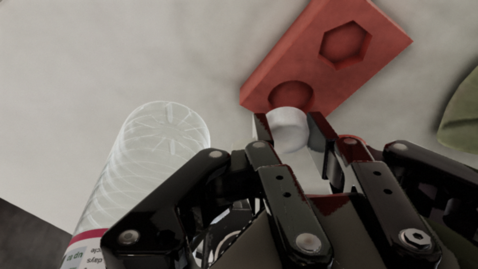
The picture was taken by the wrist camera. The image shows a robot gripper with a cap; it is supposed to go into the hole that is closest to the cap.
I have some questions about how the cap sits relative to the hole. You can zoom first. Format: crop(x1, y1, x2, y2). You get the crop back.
crop(220, 50, 350, 180)
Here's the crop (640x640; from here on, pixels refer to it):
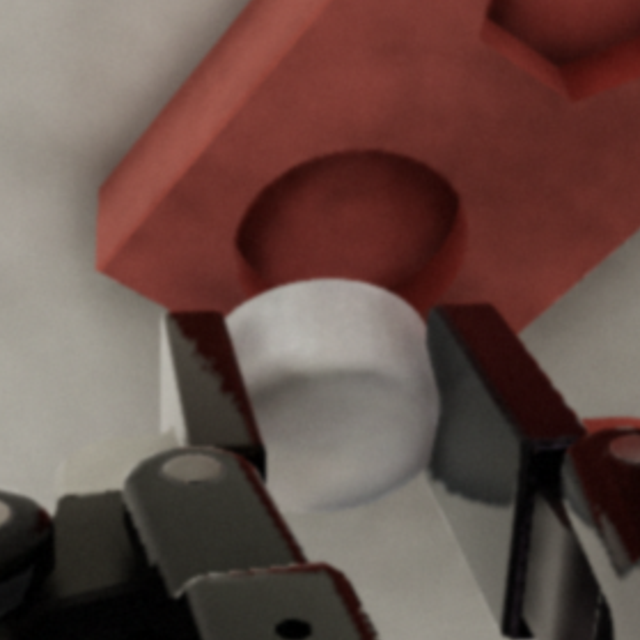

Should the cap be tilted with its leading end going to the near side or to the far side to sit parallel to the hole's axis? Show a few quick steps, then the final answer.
Leading end at (314, 364)
10 mm back along its center line: (324, 426)
If it were straight, that would be at (322, 422)
The difference has a component of 4.6 px to the far side
At about 6.23 px/mm, that's 4.6 / 6.23 = 0.7 mm
Its back end leans asin(0.7 / 10) = 4° that way, so its leading end points to the near side
Answer: Far side

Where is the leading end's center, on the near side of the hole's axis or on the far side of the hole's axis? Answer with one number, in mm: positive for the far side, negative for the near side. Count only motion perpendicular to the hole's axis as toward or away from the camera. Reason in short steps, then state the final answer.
Leading end at (314, 364), hole at (350, 248)
Gap along the axis ≈ 15.3 mm
Pushed straight in, it lands at (304, 283)
Its miss has a component of 27.6 px to the far side
Scale that way ≈ 6.25 px/mm
Offset = 27.6 / 6.25 = 4.4 mm
Answer: 4.4

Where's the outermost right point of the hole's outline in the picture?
(469, 229)

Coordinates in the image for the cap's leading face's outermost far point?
(326, 438)

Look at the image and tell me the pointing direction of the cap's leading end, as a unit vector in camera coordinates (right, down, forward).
[-0.01, -0.74, 0.67]

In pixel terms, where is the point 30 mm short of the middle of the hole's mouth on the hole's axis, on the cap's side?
(377, 415)
